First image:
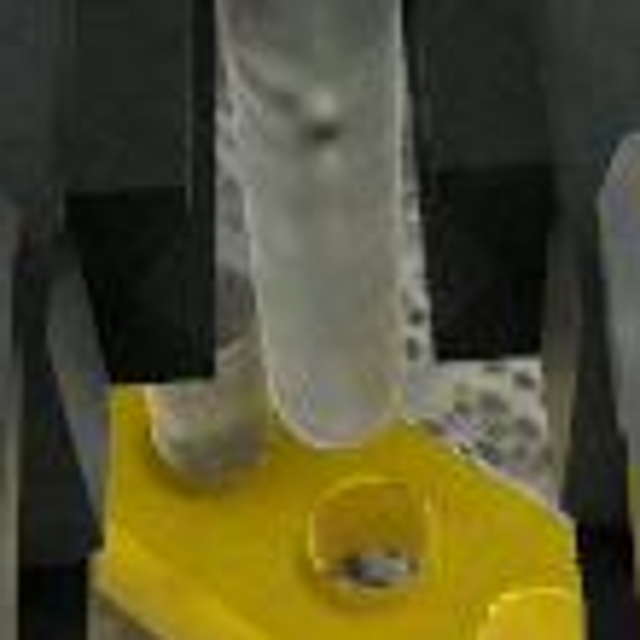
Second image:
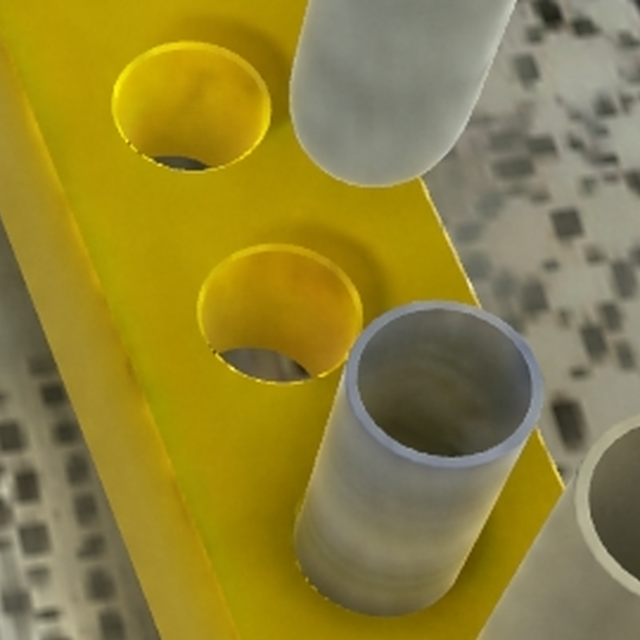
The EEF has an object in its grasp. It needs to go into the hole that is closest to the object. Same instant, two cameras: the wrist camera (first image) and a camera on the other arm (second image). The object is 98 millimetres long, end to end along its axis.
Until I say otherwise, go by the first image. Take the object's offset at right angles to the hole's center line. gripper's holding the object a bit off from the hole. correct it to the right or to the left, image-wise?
to the right

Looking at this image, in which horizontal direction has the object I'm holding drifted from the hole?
To the left.

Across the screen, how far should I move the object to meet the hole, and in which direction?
3.3 mm to the right
